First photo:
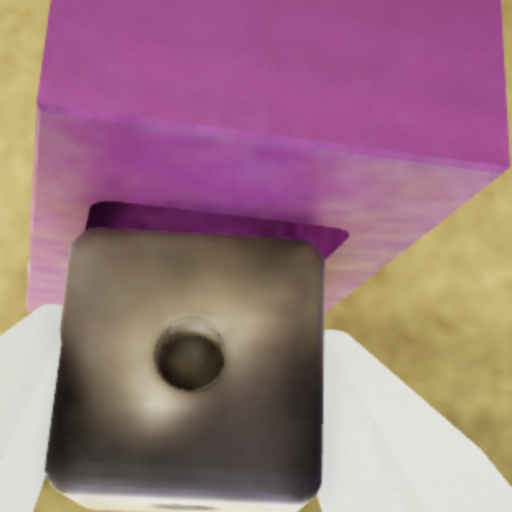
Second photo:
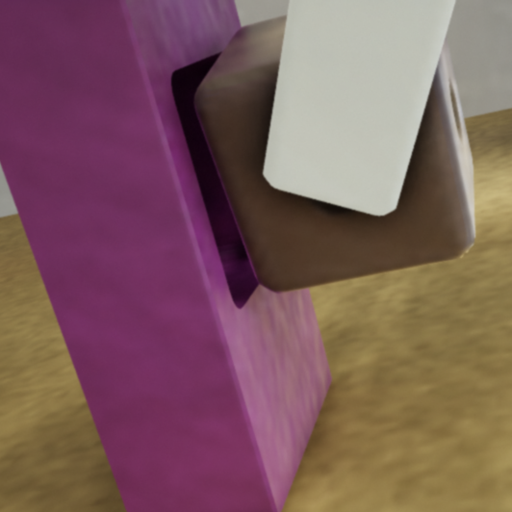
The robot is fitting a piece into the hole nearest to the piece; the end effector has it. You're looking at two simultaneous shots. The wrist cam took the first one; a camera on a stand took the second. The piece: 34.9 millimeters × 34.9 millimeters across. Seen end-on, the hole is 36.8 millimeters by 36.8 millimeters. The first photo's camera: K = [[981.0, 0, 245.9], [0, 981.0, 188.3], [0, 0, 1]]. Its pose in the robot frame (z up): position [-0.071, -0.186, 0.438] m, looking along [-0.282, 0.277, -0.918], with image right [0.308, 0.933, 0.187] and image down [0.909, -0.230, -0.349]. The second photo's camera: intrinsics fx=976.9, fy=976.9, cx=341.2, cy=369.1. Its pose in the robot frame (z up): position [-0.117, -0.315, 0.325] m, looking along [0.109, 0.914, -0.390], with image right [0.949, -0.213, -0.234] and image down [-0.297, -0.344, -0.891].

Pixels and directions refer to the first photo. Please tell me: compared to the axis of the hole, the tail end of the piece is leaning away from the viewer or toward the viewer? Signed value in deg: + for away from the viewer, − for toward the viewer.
-1

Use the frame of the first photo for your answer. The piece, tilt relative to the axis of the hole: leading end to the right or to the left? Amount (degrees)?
0°

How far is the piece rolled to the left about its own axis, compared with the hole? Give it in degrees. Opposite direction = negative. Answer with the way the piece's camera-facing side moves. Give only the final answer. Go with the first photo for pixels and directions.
11

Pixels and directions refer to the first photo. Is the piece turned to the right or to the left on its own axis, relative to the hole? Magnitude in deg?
left, 11°

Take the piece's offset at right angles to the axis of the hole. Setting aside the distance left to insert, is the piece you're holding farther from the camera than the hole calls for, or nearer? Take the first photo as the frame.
Nearer

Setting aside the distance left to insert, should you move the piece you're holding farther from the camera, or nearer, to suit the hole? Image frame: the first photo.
Farther

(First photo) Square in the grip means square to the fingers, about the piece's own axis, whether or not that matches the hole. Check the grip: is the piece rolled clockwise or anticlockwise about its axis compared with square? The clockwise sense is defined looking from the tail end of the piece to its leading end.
anticlockwise

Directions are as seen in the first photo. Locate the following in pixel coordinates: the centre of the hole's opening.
(203, 253)

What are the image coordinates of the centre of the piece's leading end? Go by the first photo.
(200, 264)

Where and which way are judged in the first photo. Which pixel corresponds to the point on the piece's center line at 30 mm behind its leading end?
(187, 470)

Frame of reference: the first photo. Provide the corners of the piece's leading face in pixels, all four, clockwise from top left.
(73, 220), (323, 233), (301, 300), (99, 290)

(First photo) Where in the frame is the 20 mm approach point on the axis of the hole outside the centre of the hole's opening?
(195, 383)

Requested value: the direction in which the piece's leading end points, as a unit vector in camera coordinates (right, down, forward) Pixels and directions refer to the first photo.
[0.04, -0.93, 0.37]

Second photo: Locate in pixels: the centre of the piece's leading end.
(244, 160)

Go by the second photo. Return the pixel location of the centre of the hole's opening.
(234, 173)

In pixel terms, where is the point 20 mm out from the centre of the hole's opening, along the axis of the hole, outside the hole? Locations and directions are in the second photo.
(351, 148)

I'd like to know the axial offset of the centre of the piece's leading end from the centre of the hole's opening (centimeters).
0.25 cm

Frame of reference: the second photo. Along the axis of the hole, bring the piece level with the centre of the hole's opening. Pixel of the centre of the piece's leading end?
(230, 163)

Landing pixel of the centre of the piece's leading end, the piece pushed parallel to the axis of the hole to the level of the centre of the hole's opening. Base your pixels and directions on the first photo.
(201, 249)
